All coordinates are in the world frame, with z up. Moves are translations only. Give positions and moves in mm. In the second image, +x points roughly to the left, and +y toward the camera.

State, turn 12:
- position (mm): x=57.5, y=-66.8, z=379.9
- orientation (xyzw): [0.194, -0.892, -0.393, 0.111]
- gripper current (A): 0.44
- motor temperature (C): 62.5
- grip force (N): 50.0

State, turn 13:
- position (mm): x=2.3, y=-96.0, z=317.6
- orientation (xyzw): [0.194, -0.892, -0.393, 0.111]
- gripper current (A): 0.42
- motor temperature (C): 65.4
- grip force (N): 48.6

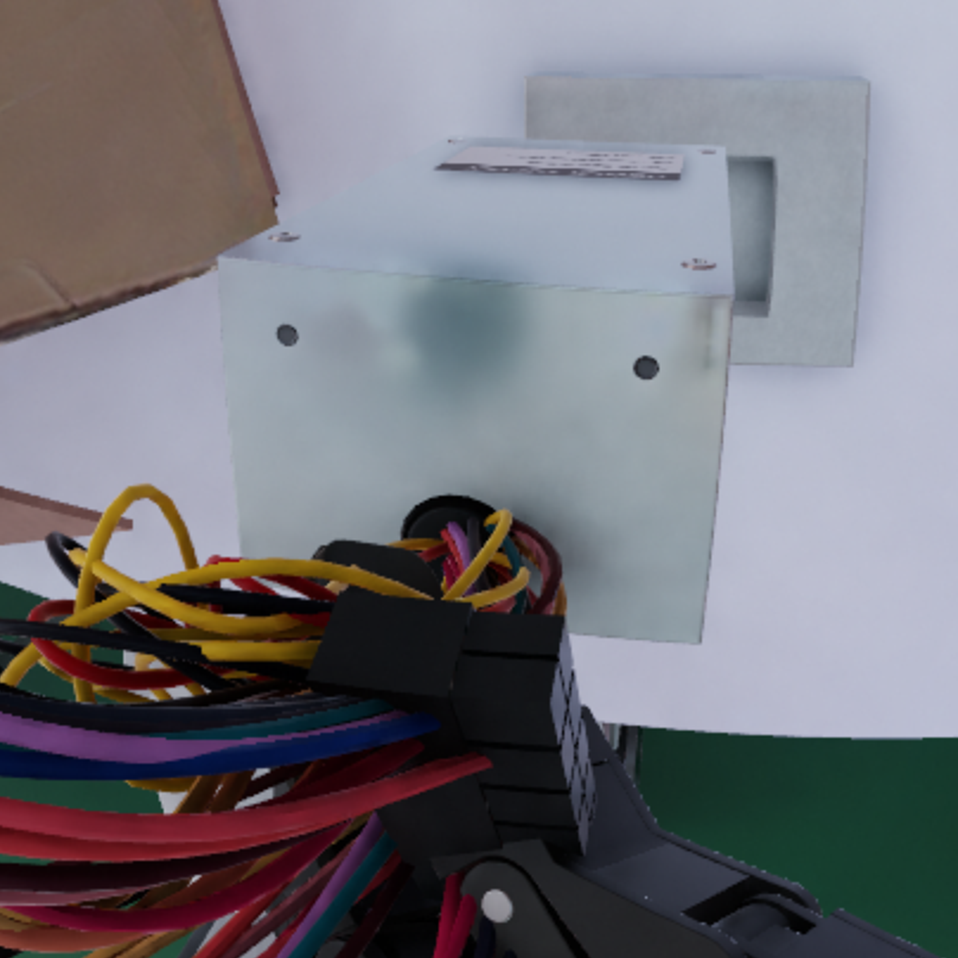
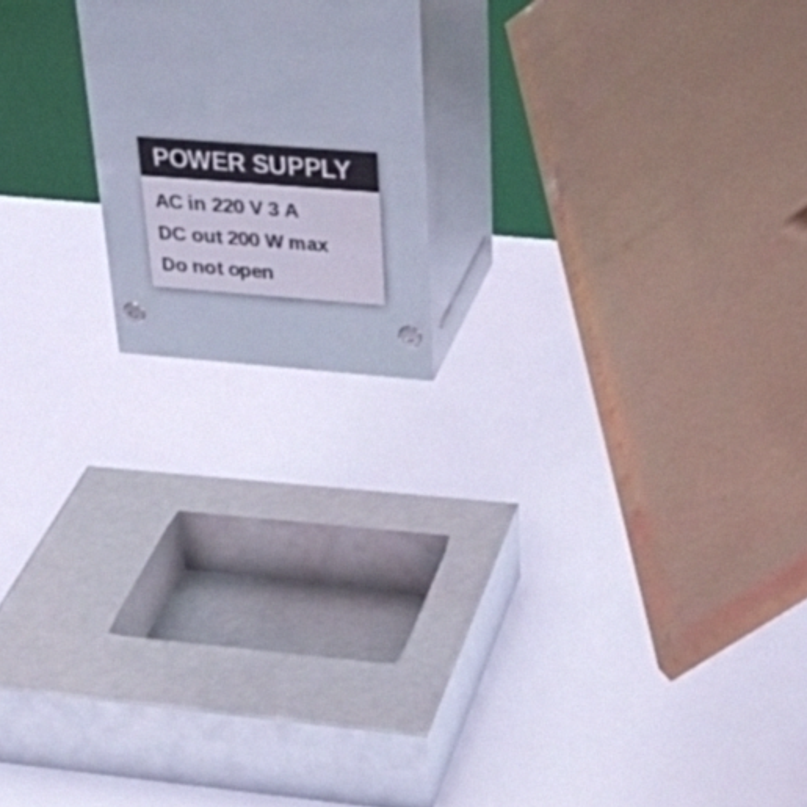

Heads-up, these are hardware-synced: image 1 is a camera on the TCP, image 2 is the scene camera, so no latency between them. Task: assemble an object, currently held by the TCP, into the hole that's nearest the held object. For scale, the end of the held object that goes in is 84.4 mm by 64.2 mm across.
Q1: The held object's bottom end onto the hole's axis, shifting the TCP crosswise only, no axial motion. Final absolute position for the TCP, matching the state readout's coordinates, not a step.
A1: x=14.9, y=-123.6, z=317.6
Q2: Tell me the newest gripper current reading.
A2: 0.42 A
